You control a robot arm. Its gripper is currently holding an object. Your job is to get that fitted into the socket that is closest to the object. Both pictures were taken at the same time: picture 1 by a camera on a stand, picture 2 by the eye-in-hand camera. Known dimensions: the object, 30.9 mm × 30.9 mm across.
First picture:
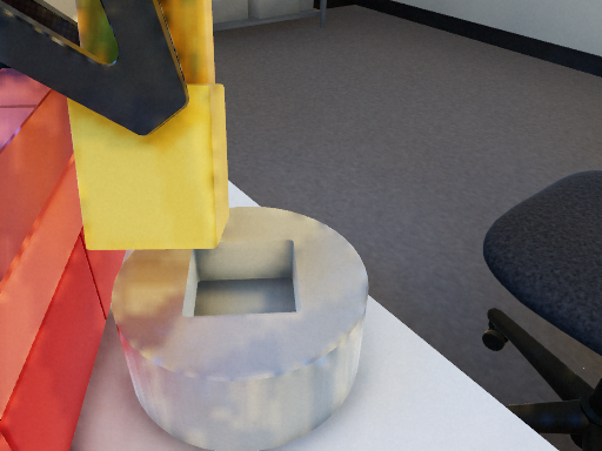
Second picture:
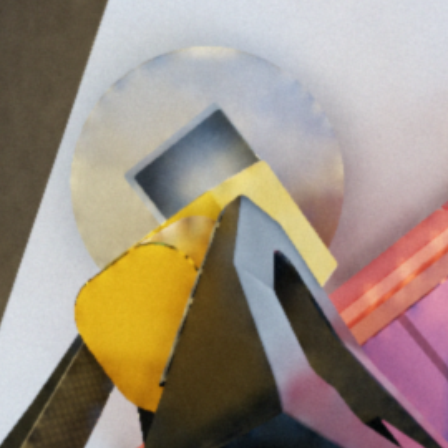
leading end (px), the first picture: (165, 230)
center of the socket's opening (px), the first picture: (242, 274)
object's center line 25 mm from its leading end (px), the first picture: (158, 135)
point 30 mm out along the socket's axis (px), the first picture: (237, 186)
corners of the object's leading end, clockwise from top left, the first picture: (84, 250), (124, 216), (229, 215), (217, 248)
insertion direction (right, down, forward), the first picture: [-0.02, 0.81, 0.59]
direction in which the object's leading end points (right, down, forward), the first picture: [0.00, 0.96, 0.28]
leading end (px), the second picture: (251, 245)
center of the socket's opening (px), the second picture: (205, 185)
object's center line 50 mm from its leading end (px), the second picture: (171, 315)
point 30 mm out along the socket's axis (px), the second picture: (193, 183)
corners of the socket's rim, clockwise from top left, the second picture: (122, 175), (215, 100), (289, 195), (194, 269)
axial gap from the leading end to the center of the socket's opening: 17.3 mm
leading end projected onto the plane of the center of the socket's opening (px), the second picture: (253, 241)
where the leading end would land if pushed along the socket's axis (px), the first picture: (174, 279)

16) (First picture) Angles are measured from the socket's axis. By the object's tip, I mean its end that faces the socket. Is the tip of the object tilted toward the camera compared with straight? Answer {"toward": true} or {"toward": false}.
{"toward": true}

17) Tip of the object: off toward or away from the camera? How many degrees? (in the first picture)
Toward, 20°

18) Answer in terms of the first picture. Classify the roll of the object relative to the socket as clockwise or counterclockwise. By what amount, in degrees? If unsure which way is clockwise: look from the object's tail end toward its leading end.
clockwise, 3°

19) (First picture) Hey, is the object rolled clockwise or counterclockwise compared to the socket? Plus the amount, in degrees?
clockwise, 3°

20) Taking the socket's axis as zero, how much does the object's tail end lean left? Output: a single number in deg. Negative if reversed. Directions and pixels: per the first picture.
-3

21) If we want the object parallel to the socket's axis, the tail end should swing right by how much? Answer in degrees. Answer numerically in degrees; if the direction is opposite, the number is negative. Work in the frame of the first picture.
-3

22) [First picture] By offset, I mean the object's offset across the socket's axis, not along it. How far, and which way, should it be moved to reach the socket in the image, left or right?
19.5 mm right

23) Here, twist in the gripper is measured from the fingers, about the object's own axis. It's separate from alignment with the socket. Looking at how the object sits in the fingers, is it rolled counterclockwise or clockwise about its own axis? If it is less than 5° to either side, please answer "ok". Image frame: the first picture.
ok
